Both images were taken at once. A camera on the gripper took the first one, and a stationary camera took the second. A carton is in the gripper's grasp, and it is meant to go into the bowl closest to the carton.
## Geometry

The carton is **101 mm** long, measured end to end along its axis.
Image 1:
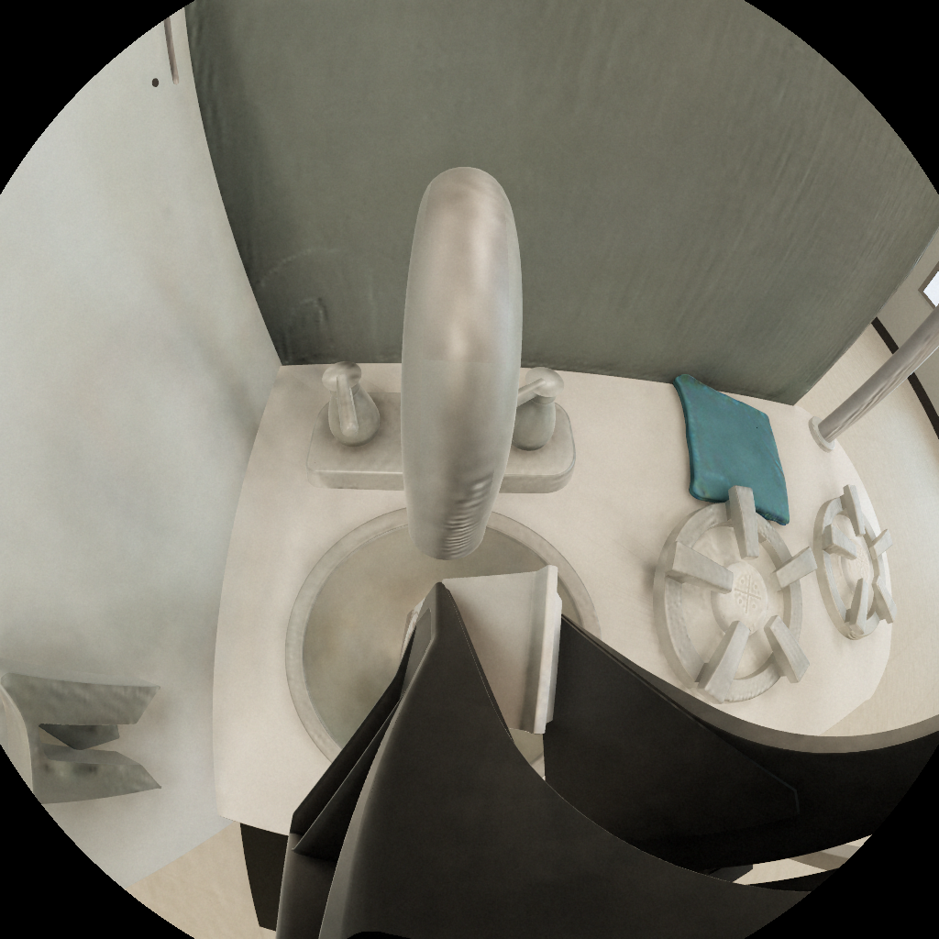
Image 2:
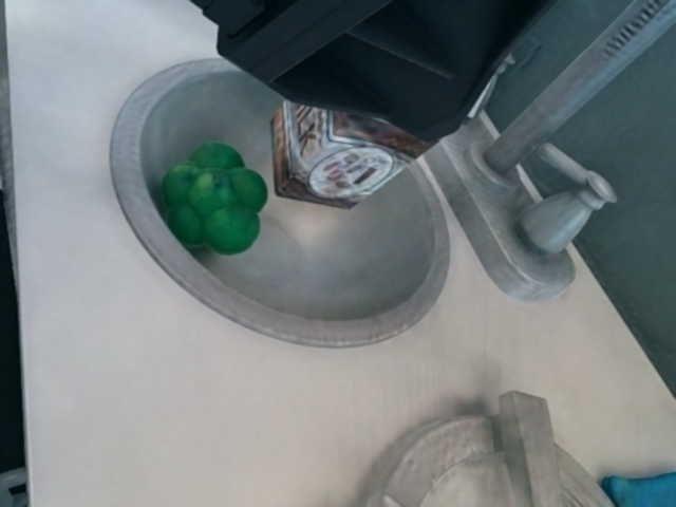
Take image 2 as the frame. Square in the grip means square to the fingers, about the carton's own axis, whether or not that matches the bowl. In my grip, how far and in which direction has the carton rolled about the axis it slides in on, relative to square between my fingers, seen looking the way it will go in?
3.4° counterclockwise
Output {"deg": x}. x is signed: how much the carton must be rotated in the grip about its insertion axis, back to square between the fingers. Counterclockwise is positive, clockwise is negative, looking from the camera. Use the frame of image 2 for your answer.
{"deg": -3.4}
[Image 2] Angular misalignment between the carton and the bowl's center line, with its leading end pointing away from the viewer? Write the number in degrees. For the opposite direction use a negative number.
8.0
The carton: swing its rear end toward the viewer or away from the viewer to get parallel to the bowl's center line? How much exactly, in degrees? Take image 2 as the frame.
Away, 8.0°
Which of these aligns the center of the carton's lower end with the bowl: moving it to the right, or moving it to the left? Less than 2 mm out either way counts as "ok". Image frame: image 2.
ok
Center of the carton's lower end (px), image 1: [441, 658]
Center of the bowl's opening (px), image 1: [445, 657]
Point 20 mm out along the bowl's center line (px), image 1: [446, 657]
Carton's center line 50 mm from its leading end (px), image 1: [475, 656]
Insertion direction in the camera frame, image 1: [-0.08, 0.47, 0.88]
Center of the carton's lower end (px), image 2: [311, 165]
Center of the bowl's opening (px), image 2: [307, 178]
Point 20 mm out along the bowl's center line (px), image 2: [326, 146]
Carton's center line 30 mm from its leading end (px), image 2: [348, 127]
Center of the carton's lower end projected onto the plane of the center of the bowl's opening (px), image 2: [305, 175]
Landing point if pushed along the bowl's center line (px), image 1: [441, 658]
